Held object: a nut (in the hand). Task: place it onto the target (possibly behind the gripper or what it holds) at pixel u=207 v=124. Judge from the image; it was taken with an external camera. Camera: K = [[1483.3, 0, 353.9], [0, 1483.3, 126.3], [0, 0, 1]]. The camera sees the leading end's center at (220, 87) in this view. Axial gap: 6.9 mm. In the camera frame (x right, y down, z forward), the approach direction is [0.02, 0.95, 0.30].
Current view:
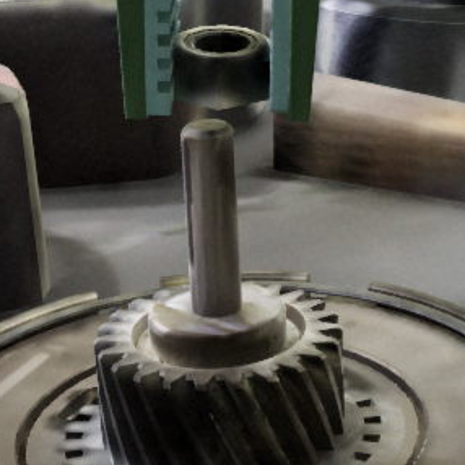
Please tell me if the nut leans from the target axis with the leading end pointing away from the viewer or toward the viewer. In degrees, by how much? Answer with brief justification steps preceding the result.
Leading end at (220, 87)
10 mm back along its center line: (220, 32)
If it were straight, that would be at (217, 30)
The difference has a component of 1.6 px toward the viewer
At about 1.43 px/mm, that's 1.6 / 1.43 = 1.1 mm
Its top leans asin(1.1 / 10) = 6° that way, so its leading end points away from the viewer
=> 6 degrees away
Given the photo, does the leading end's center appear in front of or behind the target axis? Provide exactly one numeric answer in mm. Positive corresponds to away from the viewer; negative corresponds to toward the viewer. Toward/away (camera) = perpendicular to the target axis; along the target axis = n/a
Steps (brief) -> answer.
Leading end at (220, 87), target at (207, 124)
Gap along the axis ≈ 6.9 mm
Pushed straight on, it lands at (222, 126)
Its miss has a component of 2.2 px toward the viewer
Scale that way ≈ 1.74 px/mm
Offset = 2.2 / 1.74 = 1.3 mm
=> -1.3
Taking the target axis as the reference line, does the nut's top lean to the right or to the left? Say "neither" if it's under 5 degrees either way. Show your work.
Leading end at (220, 87)
10 mm back along its center line: (220, 32)
If it were straight, that would be at (217, 30)
The difference has a component of 2.8 px to the right
At about 5.95 px/mm, that's 2.8 / 5.95 = 0.5 mm
Its top leans asin(0.5 / 10) = 3° that way, so its leading end points to the left
=> neither
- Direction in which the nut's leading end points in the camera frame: [-0.04, 0.91, 0.41]
